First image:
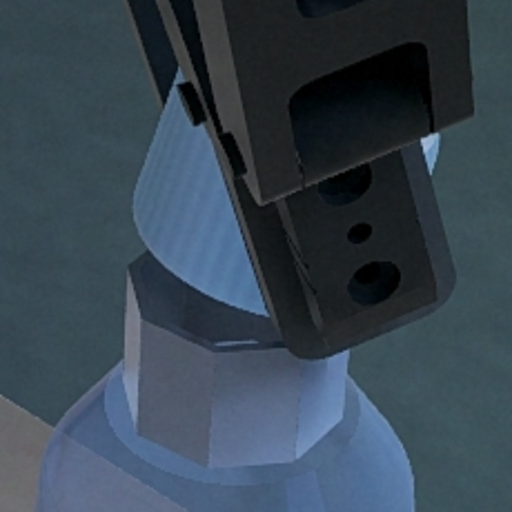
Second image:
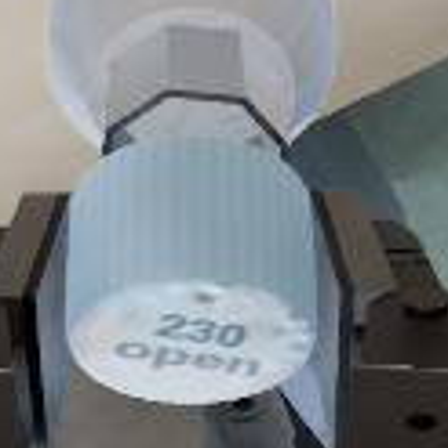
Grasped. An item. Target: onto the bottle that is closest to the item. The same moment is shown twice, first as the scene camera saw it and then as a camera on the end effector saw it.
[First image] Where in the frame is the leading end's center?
(263, 242)
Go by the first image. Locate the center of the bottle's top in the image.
(240, 284)
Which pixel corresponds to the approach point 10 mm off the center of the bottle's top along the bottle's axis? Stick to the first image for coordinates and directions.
(244, 219)
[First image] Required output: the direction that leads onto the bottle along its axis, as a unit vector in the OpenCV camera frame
[-0.10, 0.79, 0.61]
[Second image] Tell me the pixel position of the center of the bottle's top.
(194, 169)
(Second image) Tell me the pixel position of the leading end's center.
(190, 211)
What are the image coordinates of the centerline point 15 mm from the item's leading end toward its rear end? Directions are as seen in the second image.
(191, 300)
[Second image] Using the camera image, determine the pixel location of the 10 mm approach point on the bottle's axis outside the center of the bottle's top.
(195, 213)
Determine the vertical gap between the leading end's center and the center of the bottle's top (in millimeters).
7
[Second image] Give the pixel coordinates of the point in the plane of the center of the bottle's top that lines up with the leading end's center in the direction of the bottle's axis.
(190, 183)
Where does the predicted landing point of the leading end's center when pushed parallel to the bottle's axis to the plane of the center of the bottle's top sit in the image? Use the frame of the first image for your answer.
(260, 284)
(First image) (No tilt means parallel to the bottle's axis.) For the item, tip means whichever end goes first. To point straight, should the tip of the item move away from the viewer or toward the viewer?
away
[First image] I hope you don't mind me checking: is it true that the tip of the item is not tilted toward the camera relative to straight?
No
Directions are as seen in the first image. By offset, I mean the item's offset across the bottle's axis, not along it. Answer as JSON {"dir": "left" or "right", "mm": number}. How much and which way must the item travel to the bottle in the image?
{"dir": "left", "mm": 3}
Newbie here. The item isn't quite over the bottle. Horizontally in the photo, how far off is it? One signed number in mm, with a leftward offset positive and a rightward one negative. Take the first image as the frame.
-3 mm
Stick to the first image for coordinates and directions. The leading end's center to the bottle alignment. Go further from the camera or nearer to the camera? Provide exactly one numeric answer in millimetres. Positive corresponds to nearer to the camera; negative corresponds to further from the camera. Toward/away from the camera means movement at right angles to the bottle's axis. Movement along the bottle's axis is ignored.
0
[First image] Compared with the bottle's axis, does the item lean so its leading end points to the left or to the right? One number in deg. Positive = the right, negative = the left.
-12.7
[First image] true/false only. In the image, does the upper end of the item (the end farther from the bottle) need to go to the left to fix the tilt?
true
